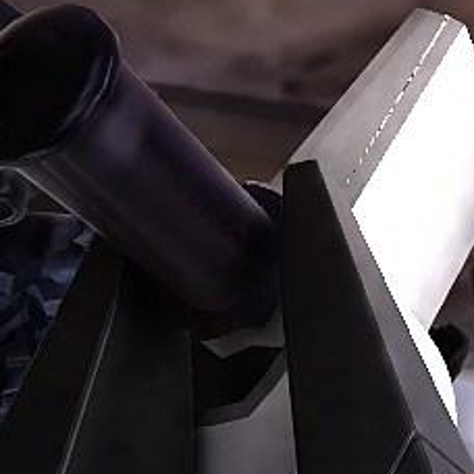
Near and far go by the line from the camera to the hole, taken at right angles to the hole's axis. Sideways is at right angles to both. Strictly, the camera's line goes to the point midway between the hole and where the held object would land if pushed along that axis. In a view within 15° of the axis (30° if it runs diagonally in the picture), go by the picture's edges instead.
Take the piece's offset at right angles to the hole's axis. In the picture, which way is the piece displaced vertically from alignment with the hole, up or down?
Up
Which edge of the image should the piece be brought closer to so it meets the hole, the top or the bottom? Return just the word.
bottom
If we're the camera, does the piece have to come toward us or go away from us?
away from us
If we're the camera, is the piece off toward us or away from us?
toward us
